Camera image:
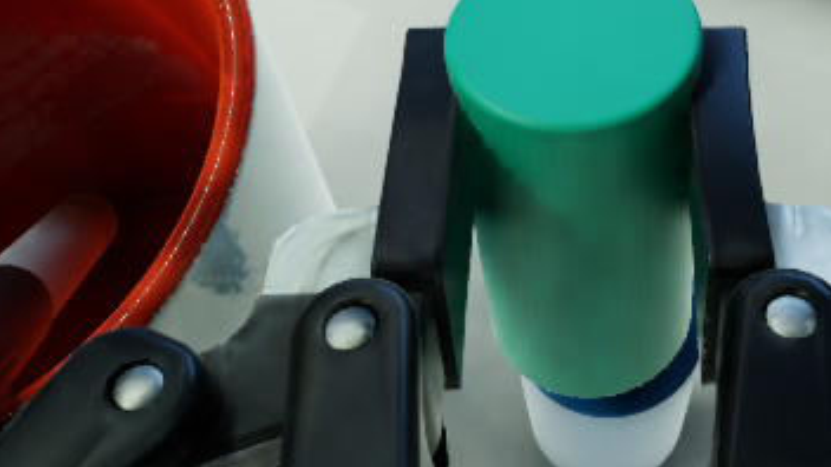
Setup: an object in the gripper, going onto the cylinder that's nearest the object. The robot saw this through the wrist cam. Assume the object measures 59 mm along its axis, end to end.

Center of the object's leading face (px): (591, 308)
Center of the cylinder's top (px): (608, 316)
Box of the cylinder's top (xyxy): [510, 223, 706, 417]
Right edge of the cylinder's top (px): (707, 314)
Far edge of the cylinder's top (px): (606, 222)
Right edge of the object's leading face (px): (691, 305)
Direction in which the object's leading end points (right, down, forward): [0.03, 0.69, 0.72]
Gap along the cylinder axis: 4 mm
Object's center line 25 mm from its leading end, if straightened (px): (588, 251)
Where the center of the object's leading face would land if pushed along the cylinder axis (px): (591, 316)
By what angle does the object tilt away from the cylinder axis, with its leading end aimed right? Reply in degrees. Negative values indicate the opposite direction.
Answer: 1
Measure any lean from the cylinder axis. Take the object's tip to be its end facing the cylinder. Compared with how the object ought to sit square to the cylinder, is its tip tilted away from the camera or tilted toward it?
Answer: Toward it
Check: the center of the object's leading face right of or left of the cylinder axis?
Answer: Left
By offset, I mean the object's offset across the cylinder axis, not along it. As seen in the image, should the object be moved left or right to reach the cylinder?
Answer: Right
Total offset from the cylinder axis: 3 mm
